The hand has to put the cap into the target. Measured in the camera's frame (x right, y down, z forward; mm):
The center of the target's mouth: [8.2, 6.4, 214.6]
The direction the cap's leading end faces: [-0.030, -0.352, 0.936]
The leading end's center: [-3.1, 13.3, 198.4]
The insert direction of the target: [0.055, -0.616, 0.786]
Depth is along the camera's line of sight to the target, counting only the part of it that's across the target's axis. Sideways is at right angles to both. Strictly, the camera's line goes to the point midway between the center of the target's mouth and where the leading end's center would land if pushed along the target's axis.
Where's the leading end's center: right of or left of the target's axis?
Left

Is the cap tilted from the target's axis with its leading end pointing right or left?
Left

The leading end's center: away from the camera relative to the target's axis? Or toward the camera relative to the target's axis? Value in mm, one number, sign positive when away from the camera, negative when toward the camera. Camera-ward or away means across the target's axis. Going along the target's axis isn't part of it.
-4.2

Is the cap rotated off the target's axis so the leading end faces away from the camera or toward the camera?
Away
